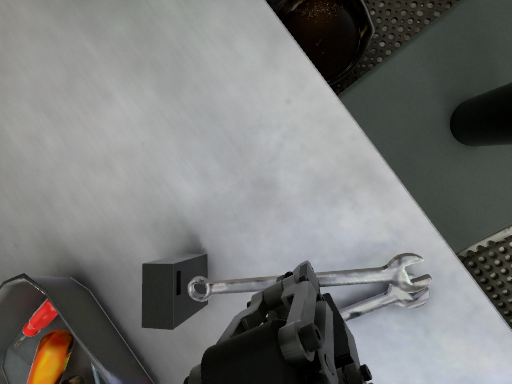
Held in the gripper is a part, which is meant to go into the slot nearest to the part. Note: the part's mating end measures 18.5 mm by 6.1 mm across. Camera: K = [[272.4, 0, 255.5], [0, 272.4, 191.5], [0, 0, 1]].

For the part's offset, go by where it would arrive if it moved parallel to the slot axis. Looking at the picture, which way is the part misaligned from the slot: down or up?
Down

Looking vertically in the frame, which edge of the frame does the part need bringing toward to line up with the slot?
The top edge

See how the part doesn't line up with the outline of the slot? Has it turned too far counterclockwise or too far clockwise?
counterclockwise

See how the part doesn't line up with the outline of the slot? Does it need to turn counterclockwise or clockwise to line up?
clockwise

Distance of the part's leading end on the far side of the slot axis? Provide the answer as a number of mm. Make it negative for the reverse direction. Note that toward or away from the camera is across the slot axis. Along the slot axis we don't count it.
-9
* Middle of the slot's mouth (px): (178, 282)
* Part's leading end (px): (188, 289)
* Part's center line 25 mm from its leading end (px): (219, 287)
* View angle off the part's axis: 63 deg
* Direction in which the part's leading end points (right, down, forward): [-0.97, 0.14, 0.21]
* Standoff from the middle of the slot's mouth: 15 mm
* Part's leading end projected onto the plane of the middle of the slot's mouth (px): (171, 289)
